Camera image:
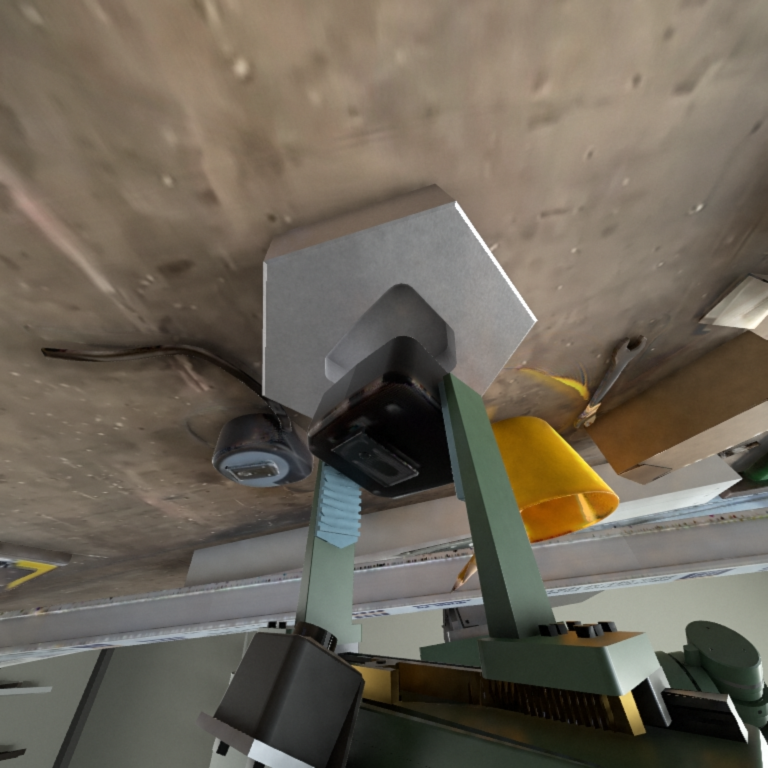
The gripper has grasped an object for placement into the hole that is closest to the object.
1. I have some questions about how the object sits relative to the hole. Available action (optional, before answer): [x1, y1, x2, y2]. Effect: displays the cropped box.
[260, 230, 590, 560]
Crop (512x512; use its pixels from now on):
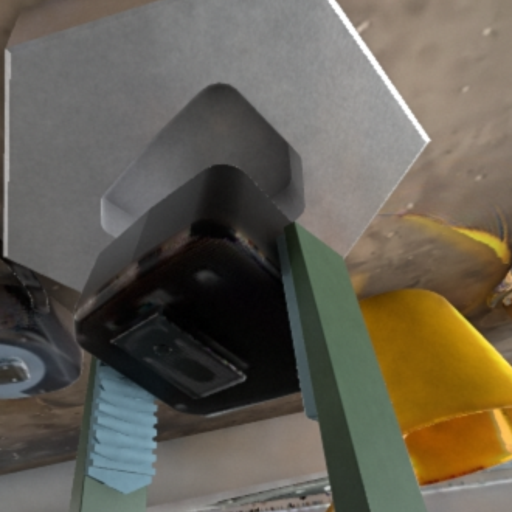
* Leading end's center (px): (212, 278)
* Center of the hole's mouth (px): (208, 201)
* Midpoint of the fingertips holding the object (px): (204, 301)
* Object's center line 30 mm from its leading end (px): (200, 353)
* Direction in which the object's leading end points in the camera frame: [0.16, -0.67, 0.73]
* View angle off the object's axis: 48°
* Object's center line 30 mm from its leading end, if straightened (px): (229, 355)
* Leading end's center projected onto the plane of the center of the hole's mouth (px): (199, 211)
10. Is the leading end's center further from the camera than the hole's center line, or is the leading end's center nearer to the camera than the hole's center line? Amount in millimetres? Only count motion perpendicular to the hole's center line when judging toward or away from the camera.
Further, 4.0 mm
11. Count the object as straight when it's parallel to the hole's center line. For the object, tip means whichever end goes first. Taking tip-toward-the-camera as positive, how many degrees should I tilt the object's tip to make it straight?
5 degrees
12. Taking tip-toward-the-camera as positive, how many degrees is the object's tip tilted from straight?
-5 degrees
